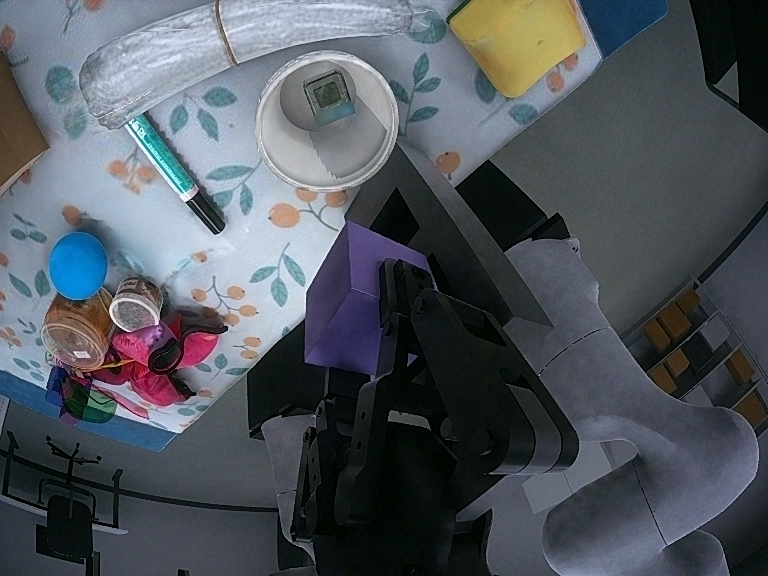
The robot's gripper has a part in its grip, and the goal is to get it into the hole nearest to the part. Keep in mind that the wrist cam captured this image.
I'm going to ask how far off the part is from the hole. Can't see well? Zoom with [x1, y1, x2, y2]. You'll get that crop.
[280, 170, 530, 420]
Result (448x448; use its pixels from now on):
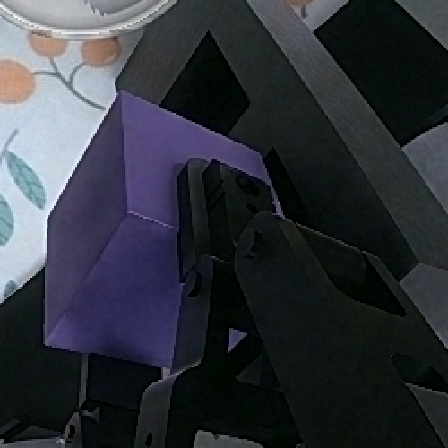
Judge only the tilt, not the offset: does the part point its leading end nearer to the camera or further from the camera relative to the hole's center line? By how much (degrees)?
7° nearer
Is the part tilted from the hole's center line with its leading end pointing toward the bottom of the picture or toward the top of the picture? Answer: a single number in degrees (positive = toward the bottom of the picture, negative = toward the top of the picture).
4
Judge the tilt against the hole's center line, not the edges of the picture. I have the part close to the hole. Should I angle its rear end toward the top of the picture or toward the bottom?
Bottom
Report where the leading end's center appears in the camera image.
[236, 263]
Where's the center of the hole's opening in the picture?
[250, 266]
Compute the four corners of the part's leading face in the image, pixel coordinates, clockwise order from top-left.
[265, 152], [307, 274], [206, 375], [186, 254]
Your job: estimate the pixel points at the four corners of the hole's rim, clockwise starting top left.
[273, 146], [341, 277], [224, 387], [184, 258]
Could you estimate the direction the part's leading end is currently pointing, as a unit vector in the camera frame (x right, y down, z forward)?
[0.86, 0.28, 0.41]
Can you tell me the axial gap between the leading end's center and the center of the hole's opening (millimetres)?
5.1
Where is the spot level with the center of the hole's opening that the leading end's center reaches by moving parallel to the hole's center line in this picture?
[249, 265]
